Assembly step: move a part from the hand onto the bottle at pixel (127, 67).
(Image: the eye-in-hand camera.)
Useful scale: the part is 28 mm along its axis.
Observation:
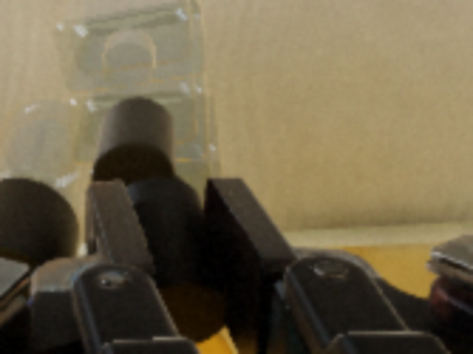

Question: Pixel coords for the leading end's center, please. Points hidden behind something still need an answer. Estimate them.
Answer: [154, 211]
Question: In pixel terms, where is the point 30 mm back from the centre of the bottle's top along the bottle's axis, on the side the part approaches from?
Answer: [120, 118]
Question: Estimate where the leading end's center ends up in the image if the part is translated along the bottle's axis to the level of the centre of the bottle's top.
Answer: [157, 135]
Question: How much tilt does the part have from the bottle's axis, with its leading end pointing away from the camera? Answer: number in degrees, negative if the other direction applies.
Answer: -15
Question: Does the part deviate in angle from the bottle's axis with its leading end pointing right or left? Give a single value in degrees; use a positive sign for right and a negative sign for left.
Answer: -12
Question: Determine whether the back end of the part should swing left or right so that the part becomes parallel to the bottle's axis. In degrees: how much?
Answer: 12 degrees left
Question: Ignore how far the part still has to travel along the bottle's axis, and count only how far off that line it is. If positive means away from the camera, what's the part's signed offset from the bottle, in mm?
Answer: +16.7 mm
